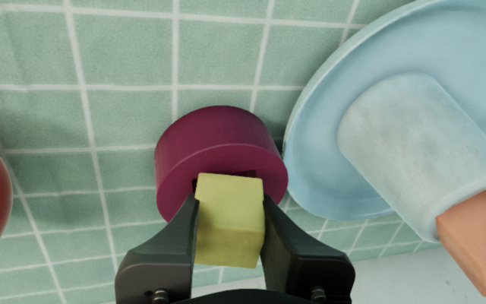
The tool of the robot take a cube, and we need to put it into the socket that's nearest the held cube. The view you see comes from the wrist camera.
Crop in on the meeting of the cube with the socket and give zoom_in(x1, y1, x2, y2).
zoom_in(140, 120, 320, 300)
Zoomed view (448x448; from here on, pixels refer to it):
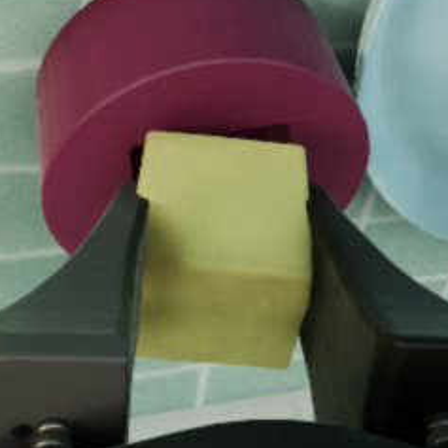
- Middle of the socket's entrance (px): x=212, y=187
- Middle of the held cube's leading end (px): x=220, y=191
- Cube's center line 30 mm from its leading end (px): x=212, y=304
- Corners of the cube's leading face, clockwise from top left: x=146, y=129, x=306, y=144, x=285, y=245, x=142, y=233
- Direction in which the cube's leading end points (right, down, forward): [0.02, -0.65, 0.76]
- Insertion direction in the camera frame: [-0.23, -0.65, 0.72]
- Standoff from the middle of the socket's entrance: 7.5 mm
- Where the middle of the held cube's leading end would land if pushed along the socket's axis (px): x=213, y=167
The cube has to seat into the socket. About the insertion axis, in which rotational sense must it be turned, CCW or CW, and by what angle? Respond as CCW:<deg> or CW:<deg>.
CCW:5
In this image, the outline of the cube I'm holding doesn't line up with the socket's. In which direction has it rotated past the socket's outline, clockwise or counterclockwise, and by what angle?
Clockwise, 5°.
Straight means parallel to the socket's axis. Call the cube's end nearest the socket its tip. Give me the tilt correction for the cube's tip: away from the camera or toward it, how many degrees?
Toward the camera, 4°
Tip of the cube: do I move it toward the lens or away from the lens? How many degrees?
Toward the lens, 4°
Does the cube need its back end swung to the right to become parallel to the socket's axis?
Yes
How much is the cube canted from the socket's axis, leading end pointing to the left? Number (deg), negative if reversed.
-14
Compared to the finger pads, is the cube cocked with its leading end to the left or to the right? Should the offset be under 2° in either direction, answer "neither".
Right
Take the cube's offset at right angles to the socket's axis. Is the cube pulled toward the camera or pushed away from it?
pulled
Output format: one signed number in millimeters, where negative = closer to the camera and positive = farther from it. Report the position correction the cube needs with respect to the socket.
6.9
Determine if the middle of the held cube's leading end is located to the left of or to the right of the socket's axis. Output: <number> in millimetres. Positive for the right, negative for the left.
1.5
